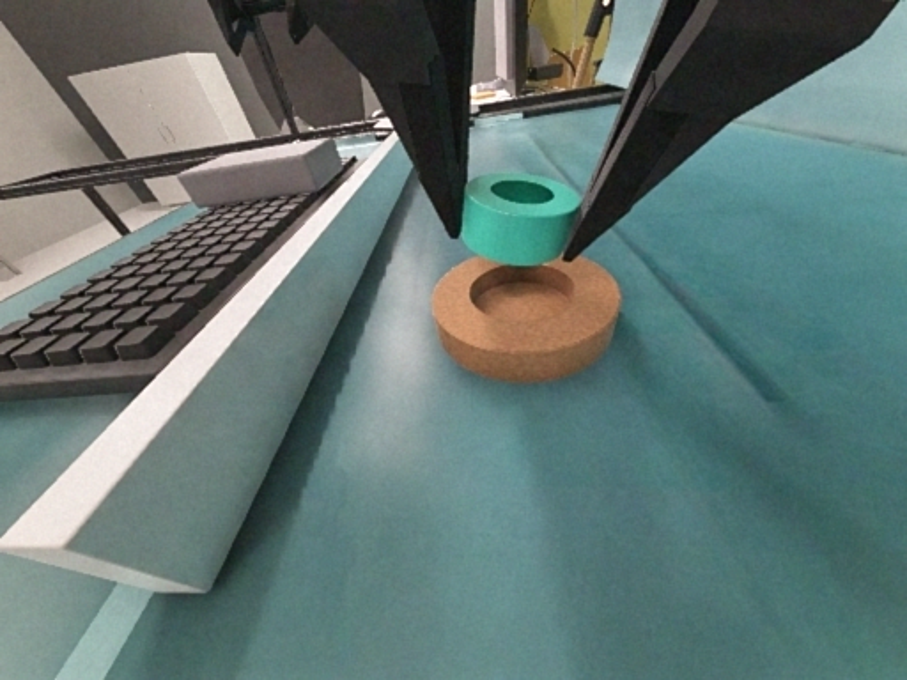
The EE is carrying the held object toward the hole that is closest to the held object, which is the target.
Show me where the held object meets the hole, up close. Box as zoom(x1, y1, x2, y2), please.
zoom(380, 180, 600, 400)
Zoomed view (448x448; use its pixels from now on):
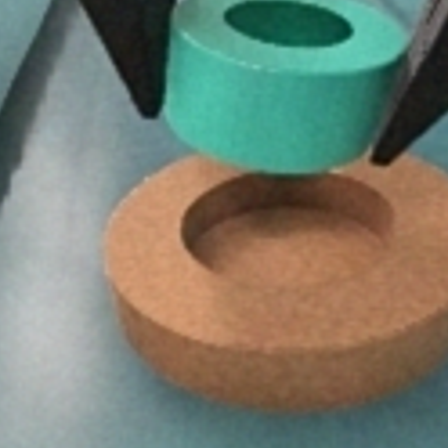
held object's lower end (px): (268, 118)
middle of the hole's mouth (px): (284, 220)
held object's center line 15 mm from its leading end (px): (283, 43)
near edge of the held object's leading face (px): (266, 173)
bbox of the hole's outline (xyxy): [180, 167, 397, 287]
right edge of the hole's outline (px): (396, 217)
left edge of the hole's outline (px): (180, 223)
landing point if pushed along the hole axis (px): (269, 207)
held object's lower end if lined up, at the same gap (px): (285, 129)
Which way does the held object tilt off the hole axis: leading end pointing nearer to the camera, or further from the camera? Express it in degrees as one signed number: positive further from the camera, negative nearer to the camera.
2
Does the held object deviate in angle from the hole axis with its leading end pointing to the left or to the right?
left
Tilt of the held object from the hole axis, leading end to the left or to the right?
left
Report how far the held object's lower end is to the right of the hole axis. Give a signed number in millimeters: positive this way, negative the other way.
-3
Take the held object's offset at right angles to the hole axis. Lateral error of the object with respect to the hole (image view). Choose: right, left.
Left
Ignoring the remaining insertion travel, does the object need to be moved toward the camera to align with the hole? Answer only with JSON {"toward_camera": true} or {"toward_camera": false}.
{"toward_camera": true}
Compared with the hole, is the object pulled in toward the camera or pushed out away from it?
Pushed out
